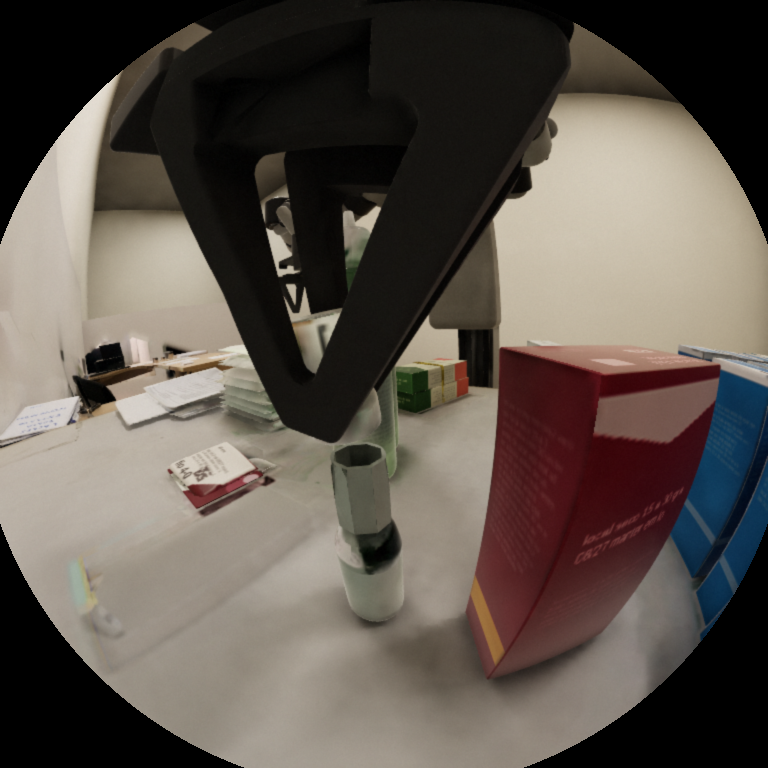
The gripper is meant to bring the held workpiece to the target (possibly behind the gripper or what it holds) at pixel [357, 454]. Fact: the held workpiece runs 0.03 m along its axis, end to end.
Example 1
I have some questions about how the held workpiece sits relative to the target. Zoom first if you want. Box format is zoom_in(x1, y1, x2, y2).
zoom_in(250, 240, 520, 510)
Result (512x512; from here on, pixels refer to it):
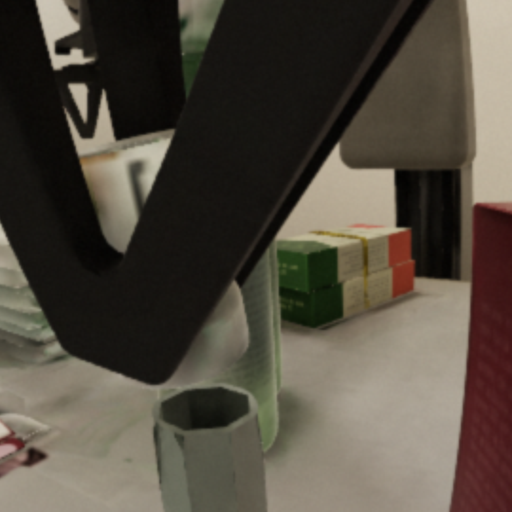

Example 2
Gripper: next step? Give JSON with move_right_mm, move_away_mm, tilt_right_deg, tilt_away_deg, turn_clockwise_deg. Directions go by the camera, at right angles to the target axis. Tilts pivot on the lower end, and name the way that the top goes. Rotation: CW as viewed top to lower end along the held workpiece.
{"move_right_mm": 2.6, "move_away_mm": 1.2, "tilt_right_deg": 8, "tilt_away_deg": 5, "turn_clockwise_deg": 0}

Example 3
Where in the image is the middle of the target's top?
(204, 407)

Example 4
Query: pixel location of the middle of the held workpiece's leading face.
(180, 350)

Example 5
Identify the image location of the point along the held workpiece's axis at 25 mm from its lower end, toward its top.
(138, 176)

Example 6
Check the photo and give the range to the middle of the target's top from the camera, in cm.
8.1 cm

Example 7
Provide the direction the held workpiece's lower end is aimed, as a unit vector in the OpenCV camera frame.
[0.17, 0.93, 0.33]

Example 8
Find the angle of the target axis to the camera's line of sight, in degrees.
63°

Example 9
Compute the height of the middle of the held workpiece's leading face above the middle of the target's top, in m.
0.0100 m

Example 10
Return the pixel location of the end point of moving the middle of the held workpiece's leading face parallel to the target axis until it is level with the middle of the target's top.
(187, 412)
